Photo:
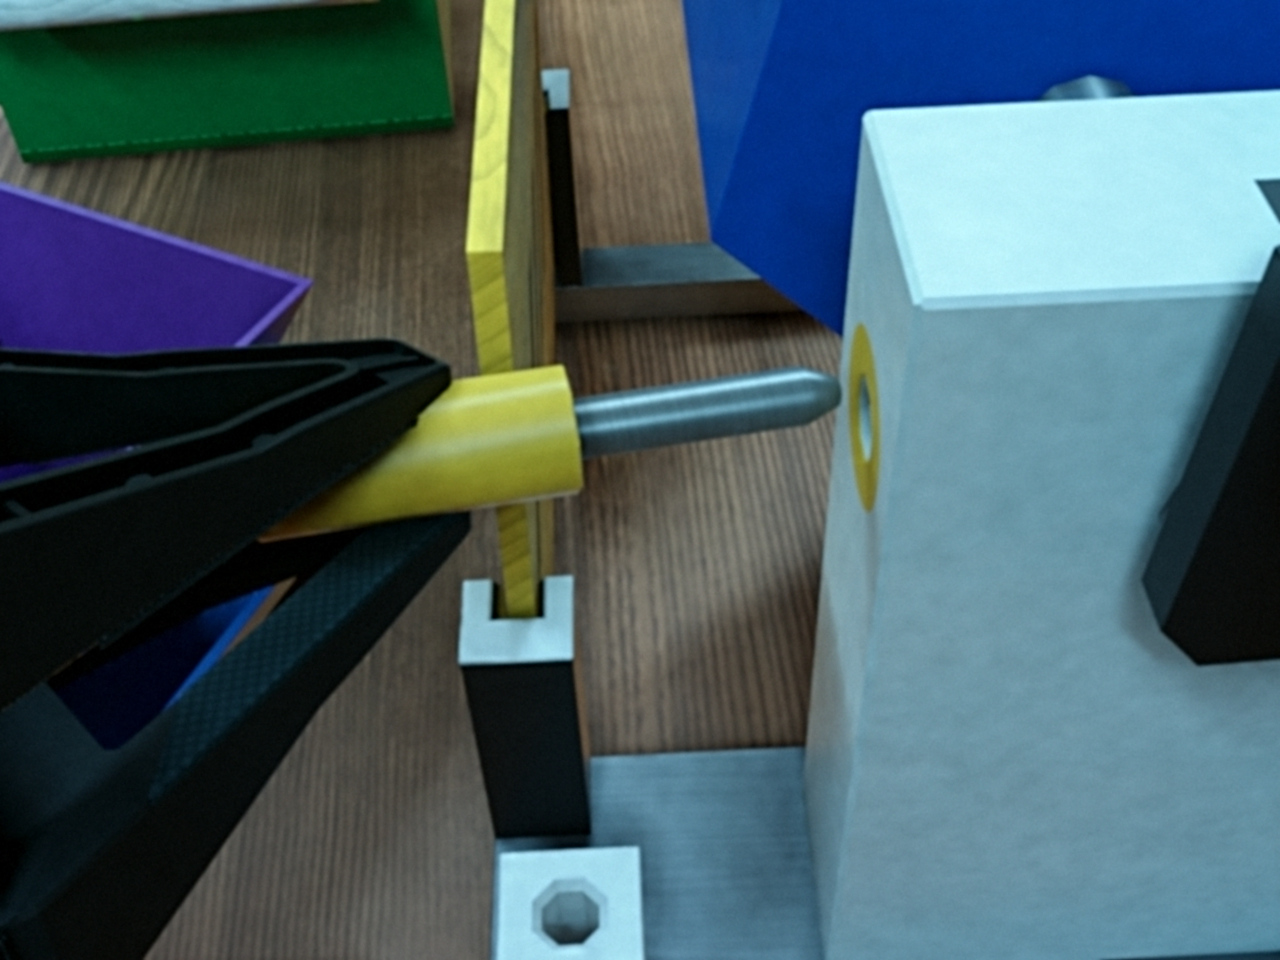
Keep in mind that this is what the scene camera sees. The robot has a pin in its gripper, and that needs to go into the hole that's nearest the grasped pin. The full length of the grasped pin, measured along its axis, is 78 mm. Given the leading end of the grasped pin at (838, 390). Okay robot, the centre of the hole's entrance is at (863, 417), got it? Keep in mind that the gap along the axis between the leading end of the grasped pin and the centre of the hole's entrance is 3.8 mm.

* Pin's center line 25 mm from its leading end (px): (655, 417)
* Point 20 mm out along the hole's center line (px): (717, 425)
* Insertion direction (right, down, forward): [1.00, -0.05, 0.01]
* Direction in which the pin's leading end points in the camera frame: [0.98, -0.15, 0.13]
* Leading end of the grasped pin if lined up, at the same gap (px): (835, 419)
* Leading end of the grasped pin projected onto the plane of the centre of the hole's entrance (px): (867, 389)

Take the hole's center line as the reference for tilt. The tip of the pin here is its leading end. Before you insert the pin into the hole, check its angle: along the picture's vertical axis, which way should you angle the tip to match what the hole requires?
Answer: Down

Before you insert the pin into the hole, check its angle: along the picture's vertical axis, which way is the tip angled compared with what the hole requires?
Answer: Up

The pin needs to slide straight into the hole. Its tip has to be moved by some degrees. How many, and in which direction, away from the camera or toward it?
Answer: 7 degrees, toward the camera.

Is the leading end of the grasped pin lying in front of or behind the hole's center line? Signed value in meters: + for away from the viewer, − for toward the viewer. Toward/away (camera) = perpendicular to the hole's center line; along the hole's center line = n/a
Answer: -0.004

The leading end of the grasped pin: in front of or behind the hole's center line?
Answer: In front
